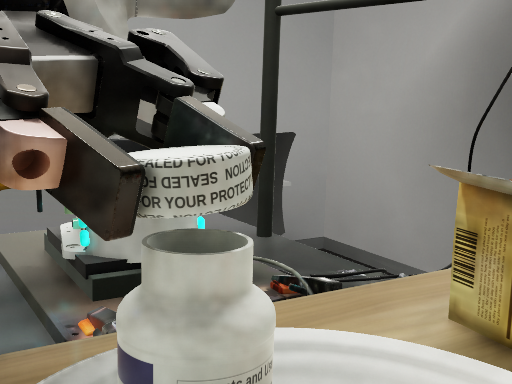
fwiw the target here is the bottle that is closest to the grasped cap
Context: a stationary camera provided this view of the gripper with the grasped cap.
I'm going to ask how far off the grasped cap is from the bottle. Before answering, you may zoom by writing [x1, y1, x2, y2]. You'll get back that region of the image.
[90, 30, 380, 320]
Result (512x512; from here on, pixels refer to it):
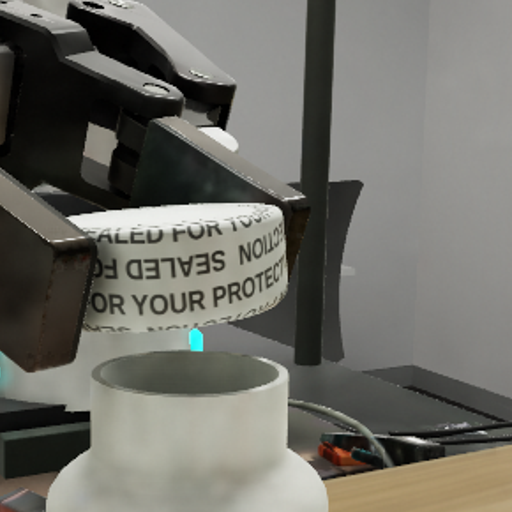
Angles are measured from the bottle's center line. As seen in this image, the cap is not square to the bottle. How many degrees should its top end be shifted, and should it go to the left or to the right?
5 degrees, to the right
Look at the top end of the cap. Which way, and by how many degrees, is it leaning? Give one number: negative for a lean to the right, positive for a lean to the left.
+5°
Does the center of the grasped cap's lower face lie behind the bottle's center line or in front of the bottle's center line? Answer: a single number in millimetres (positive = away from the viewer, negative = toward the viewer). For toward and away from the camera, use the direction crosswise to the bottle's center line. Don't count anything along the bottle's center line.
+1
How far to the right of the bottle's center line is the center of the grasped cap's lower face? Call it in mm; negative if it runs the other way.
-4
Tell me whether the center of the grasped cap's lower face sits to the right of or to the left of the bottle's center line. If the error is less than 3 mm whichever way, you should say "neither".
left
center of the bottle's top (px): (190, 370)
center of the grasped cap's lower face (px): (167, 308)
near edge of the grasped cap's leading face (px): (165, 332)
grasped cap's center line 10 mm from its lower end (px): (161, 247)
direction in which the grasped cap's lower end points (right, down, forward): [0.06, 0.98, 0.16]
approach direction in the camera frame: [-0.03, 0.99, 0.15]
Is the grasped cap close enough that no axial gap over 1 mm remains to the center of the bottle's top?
no
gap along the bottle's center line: 10 mm
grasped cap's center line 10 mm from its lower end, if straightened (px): (167, 247)
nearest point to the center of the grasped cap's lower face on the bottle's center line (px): (191, 309)
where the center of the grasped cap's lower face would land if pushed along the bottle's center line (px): (166, 369)
